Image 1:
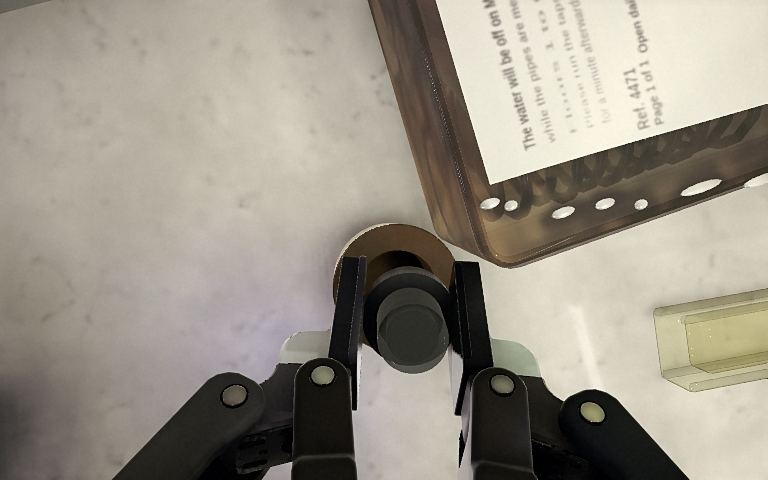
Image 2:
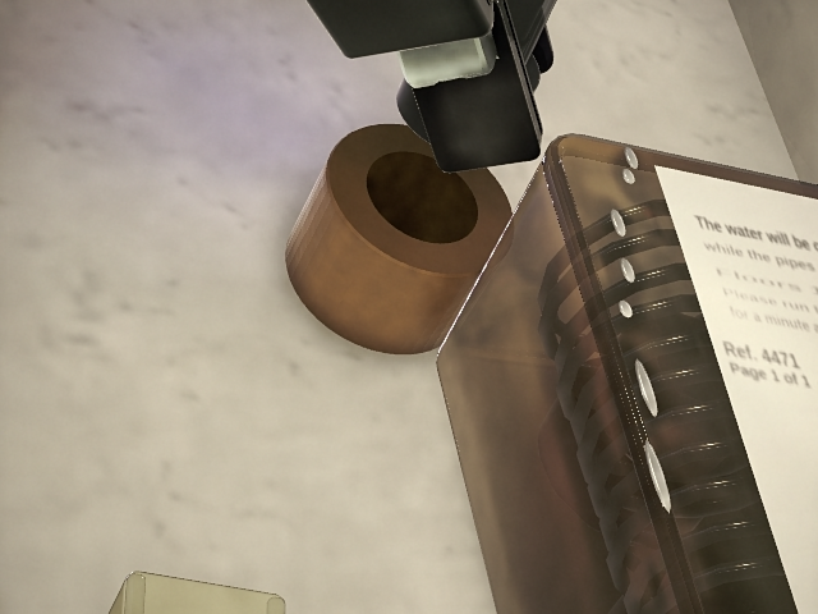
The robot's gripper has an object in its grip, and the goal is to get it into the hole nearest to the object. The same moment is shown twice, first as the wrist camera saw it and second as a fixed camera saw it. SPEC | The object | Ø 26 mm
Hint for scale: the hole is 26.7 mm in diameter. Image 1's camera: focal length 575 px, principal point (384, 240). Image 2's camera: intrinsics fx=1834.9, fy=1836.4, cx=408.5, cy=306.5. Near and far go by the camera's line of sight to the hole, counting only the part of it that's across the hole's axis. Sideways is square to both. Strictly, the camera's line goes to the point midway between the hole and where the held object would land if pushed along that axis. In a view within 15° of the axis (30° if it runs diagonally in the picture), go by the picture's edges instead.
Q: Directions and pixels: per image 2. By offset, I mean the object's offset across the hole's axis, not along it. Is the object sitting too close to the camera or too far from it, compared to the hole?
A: Too close
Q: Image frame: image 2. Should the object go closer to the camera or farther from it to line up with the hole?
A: Farther
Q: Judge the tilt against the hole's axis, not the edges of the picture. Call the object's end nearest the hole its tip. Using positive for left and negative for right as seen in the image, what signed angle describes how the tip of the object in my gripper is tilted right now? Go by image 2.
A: -3°
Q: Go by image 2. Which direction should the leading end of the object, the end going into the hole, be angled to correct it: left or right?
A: left
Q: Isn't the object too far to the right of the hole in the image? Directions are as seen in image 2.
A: No
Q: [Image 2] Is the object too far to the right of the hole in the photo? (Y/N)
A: N
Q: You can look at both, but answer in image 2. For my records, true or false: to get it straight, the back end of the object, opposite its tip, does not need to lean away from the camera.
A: True
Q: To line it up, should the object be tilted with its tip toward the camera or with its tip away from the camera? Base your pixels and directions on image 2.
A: Tilt it 5° with its tip away from the camera.
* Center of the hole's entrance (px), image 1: (397, 288)
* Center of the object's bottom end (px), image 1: (407, 308)
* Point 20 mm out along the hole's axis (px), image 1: (404, 296)
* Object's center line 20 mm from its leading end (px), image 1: (410, 322)
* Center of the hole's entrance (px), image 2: (422, 196)
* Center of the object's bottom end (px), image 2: (452, 117)
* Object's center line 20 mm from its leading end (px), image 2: (489, 42)
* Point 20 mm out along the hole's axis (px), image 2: (458, 134)
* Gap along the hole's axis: 24.1 mm
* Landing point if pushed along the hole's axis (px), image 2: (410, 194)
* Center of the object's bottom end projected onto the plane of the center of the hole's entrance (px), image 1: (399, 297)
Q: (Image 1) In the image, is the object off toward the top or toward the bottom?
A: Bottom
